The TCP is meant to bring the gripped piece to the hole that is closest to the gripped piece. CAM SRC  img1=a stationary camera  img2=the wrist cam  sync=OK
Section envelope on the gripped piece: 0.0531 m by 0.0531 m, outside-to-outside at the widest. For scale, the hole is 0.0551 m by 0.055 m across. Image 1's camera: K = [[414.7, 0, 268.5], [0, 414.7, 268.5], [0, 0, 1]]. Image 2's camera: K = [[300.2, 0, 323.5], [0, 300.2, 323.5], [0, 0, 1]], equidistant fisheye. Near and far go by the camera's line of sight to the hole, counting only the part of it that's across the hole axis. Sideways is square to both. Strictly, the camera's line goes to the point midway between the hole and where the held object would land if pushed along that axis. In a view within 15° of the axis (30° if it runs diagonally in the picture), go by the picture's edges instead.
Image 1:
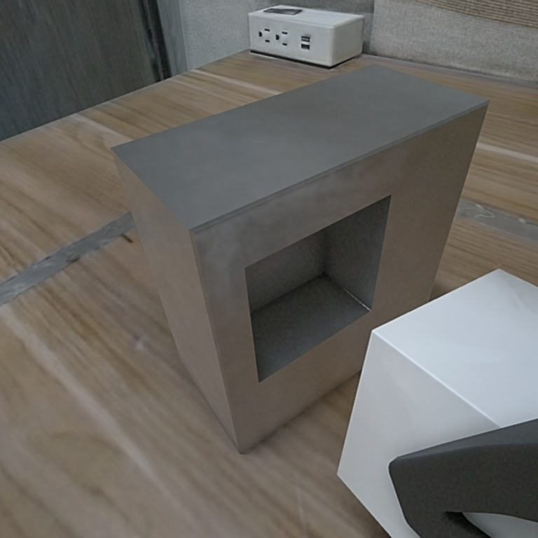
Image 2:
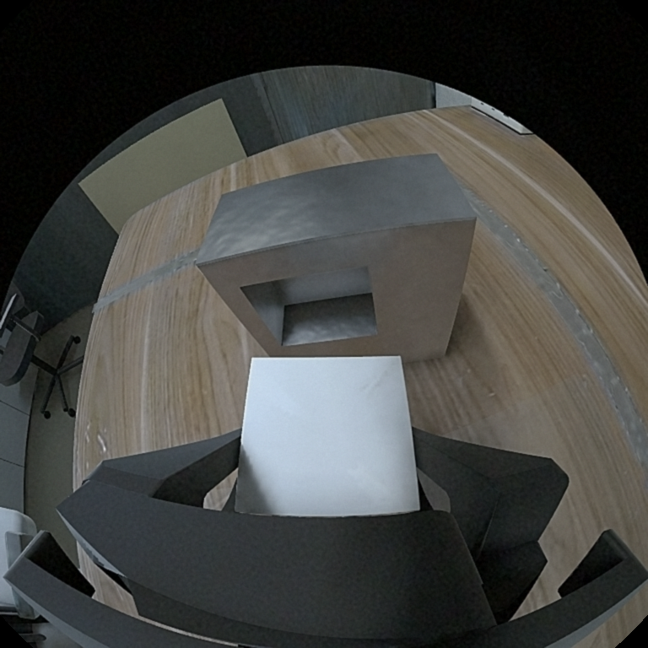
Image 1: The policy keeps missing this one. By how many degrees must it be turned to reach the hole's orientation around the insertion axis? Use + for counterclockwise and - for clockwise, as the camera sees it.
12.0°

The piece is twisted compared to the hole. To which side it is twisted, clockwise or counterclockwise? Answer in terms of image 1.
Clockwise

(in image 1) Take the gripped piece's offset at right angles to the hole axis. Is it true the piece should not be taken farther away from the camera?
Yes

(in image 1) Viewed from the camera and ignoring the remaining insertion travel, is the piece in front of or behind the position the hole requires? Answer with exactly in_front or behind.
behind

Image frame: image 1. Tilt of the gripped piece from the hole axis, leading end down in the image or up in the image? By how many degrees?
3.7° down

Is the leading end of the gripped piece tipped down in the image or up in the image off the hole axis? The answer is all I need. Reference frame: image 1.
Down

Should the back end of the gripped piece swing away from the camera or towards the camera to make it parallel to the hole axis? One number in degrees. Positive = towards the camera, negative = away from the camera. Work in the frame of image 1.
-4.5

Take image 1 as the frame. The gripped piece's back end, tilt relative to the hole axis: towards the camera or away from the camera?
Towards
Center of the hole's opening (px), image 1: (321, 293)
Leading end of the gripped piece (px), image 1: (417, 371)
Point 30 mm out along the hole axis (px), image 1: (389, 353)
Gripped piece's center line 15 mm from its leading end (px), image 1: (464, 406)
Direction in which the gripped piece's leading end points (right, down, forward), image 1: [-0.58, -0.45, 0.68]
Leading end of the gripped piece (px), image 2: (326, 389)
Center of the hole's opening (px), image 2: (316, 313)
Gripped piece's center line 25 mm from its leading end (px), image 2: (327, 446)
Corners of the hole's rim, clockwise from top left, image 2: (239, 287), (367, 265), (378, 334), (281, 346)
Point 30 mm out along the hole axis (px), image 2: (316, 371)
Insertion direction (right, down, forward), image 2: [-0.01, -0.84, 0.54]
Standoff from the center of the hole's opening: 38 mm
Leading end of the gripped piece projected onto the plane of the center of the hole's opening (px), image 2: (325, 315)
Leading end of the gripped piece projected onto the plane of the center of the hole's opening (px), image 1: (329, 295)

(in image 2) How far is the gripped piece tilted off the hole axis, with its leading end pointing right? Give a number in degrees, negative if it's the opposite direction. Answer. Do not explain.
0.6

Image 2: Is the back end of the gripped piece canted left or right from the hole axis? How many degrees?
0.6° left
